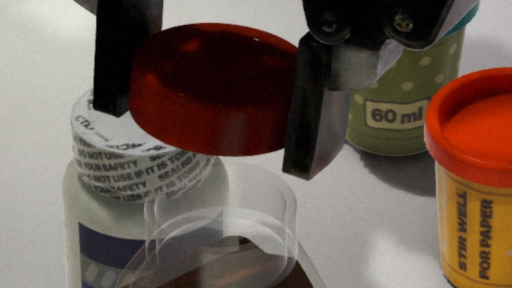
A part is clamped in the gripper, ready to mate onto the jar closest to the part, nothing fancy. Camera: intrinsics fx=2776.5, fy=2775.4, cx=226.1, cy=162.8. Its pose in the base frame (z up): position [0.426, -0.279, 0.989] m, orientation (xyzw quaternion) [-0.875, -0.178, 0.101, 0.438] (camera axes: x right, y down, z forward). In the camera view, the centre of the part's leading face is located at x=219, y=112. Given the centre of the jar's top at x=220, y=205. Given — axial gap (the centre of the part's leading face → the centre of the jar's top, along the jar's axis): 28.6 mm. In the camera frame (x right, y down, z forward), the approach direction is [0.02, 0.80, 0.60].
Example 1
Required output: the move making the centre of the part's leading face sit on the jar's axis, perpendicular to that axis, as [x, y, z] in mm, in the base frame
[-0.4, 0.1, 0.0]

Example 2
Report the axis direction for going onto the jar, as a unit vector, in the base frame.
[0.00, 0.00, -1.00]

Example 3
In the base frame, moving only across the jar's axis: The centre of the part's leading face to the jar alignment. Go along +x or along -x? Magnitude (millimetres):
0.4 mm -x

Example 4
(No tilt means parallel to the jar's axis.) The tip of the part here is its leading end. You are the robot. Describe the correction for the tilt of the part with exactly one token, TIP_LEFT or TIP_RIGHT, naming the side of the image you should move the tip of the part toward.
TIP_RIGHT

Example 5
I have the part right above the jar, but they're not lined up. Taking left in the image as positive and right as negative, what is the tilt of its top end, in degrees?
-6.7°

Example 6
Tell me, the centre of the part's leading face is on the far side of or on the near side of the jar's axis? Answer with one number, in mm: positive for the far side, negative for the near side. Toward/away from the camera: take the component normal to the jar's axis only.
-0.3

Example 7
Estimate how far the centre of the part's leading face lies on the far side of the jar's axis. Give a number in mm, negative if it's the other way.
-0.3

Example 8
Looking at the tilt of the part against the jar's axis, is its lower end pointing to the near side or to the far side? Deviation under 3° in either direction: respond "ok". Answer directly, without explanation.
Near side

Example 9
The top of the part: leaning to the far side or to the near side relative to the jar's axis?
Far side
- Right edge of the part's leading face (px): x=310, y=119
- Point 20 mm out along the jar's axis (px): x=218, y=140
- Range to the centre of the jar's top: 69.1 cm
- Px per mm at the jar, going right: 4.0
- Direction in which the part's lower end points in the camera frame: [-0.09, 0.87, 0.49]
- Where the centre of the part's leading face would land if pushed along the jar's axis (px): x=222, y=205
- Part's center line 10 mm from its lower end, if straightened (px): x=218, y=78
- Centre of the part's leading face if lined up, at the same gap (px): x=217, y=111
